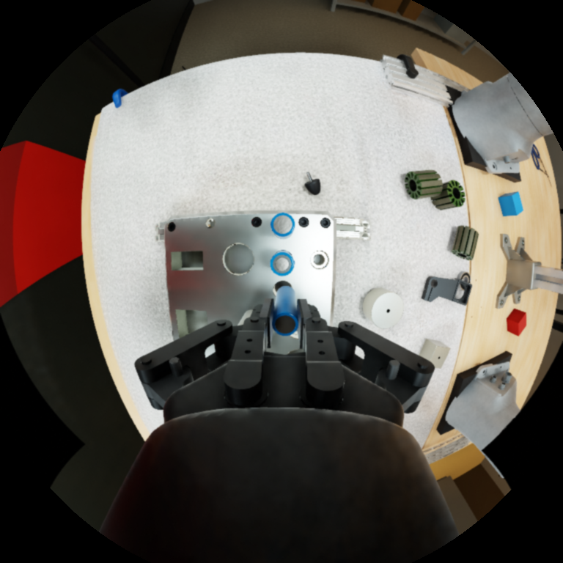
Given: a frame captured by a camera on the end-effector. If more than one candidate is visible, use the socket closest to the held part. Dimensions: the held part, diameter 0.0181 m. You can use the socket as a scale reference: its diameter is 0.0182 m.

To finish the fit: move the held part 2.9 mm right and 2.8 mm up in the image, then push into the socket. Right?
Not yet. That move goes the wrong way. Tilt the held part's back end 6° up in the image, pivoting on its leading end. Move the held part 2.9 mm left and 2.8 mm up in the image. Then slide it straight in.

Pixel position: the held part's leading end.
[285, 294]

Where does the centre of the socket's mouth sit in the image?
[282, 290]

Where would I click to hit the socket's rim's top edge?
[282, 280]

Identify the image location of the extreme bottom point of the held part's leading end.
[285, 303]

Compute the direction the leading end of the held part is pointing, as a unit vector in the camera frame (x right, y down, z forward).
[0.03, -0.26, 0.96]

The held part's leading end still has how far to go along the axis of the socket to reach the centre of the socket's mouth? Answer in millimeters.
Unclear from nearly end-on: about 0 to 15 mm. A side view would settle it.

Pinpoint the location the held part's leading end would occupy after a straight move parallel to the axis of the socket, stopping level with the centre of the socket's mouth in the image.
[285, 293]
